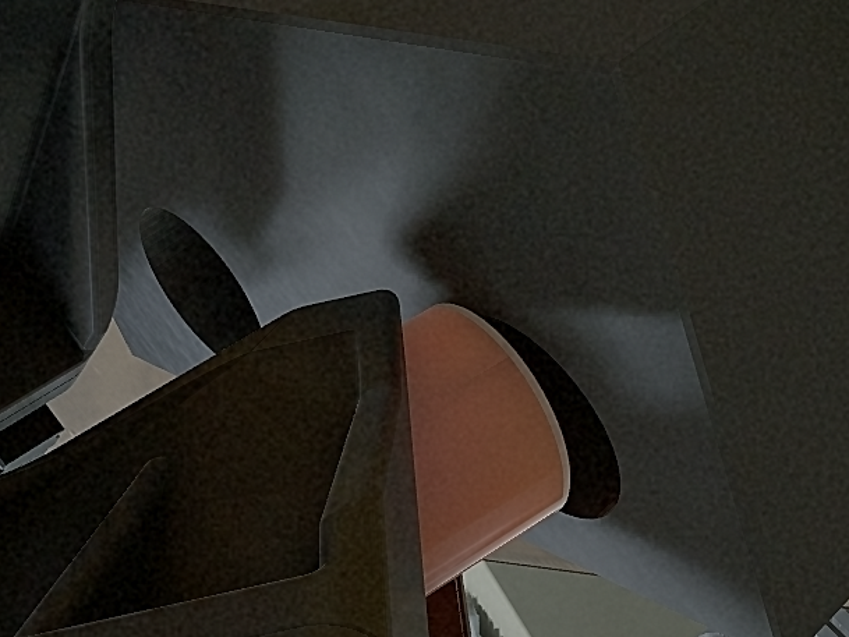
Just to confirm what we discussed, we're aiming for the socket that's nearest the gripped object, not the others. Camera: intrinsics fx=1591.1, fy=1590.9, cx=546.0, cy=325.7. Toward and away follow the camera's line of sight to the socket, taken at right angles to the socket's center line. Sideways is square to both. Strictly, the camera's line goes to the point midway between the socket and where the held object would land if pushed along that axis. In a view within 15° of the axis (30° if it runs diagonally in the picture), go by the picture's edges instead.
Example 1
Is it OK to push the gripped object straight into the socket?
Not yet. Tilt the gripped object's rear end 7° down in the image, pivoting on its leading end. Move the gripped object 3 mm down in the image and 2 mm towards the camera. Then guide it straight in.

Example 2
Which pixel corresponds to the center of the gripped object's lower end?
(493, 409)

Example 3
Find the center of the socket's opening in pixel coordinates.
(527, 418)

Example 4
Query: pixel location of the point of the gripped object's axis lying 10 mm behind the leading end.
(423, 452)

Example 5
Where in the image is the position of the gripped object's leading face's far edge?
(457, 440)

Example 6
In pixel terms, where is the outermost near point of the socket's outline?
(573, 381)

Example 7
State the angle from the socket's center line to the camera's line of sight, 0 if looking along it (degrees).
64°

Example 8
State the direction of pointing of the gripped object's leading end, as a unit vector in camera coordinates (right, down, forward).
[0.76, -0.45, 0.47]

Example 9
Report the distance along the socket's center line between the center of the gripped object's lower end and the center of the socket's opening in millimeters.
2 mm

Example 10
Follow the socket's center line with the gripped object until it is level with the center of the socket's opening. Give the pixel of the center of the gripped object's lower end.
(504, 400)

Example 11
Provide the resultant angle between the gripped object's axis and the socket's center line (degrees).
7°
